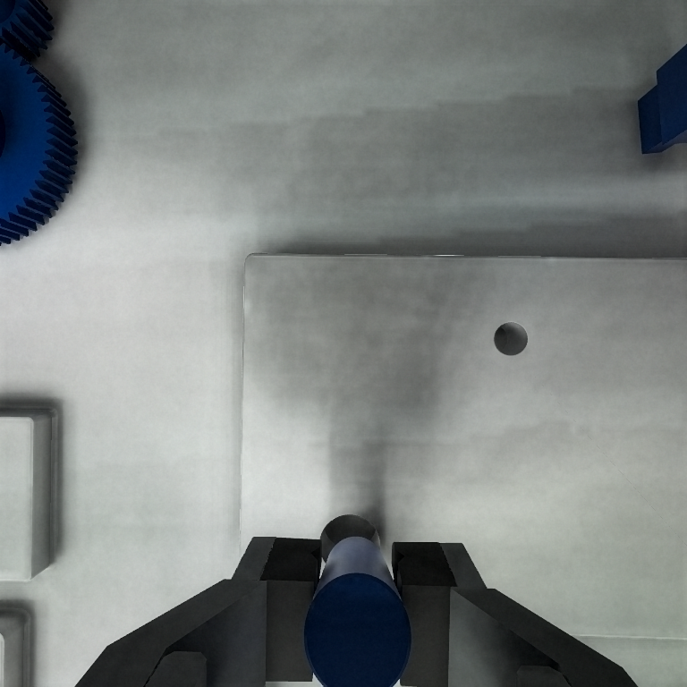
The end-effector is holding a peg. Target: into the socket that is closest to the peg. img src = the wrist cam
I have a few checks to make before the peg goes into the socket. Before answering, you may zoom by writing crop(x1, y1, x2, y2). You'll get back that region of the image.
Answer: crop(150, 377, 460, 687)
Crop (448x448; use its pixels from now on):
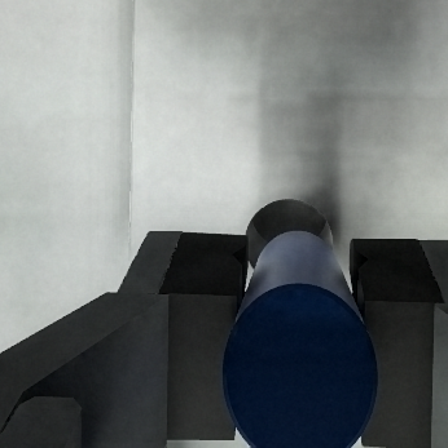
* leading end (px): [297, 278]
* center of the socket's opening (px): [288, 243]
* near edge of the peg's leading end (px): [297, 230]
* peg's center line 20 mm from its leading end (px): [298, 304]
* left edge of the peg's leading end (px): [254, 277]
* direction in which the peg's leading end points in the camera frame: [0.03, 0.35, 0.94]
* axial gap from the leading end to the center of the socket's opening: 0.0048 m
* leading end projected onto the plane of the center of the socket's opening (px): [297, 264]
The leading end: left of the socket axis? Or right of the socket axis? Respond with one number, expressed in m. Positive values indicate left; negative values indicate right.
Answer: -0.0017
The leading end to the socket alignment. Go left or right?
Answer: left
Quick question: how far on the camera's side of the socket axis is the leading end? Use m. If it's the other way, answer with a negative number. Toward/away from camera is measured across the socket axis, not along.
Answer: -0.0040
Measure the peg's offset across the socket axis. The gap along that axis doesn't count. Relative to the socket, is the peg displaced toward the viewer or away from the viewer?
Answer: Away from the viewer
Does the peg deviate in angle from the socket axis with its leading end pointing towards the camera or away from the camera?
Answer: away
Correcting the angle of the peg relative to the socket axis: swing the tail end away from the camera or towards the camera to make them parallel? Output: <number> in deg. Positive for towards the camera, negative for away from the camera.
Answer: -21
